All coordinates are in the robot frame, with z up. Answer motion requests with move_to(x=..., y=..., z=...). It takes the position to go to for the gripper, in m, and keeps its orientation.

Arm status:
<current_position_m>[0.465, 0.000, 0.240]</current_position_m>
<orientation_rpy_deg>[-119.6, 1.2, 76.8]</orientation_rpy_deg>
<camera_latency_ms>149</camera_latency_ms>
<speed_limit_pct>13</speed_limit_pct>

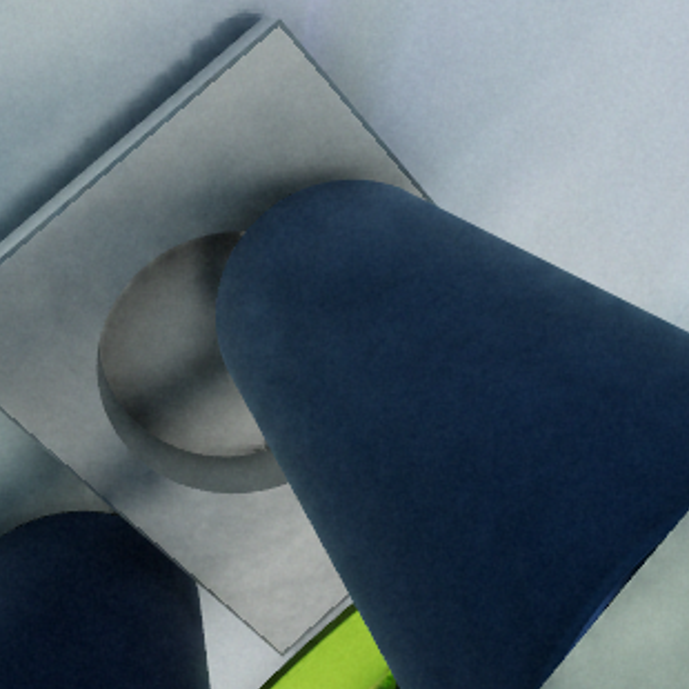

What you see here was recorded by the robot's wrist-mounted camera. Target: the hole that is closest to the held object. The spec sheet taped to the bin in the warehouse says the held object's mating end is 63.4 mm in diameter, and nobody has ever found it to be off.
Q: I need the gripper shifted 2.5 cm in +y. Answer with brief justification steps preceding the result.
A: Now at [0.465, 0.000, 0.240]
Move by [0.000, 0.025, 0.000]
x: 0.465 + 0.000 = 0.465
y: 0.000 + 0.025 = 0.025
z: 0.240 + 0.000 = 0.240
Answer: move_to(x=0.465, y=0.025, z=0.240)
